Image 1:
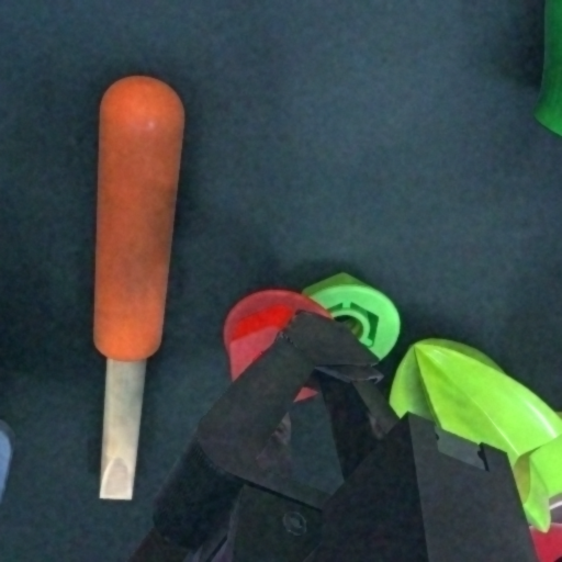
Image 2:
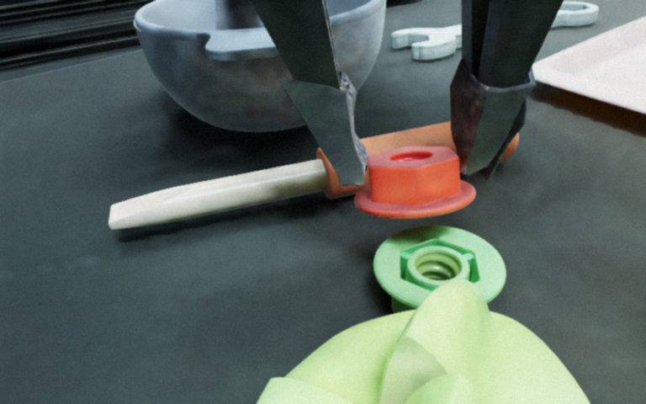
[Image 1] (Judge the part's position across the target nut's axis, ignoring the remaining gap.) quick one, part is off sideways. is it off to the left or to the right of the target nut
to the left

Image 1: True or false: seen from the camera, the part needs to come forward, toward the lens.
False

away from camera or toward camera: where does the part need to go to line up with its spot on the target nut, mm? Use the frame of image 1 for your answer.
away from camera, 7.8 mm

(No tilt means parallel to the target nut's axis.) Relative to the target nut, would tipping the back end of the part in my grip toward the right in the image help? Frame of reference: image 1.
Yes

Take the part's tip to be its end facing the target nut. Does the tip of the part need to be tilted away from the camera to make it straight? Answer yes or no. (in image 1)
no

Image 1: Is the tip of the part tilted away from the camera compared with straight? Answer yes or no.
yes

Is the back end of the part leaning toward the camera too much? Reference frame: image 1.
Yes
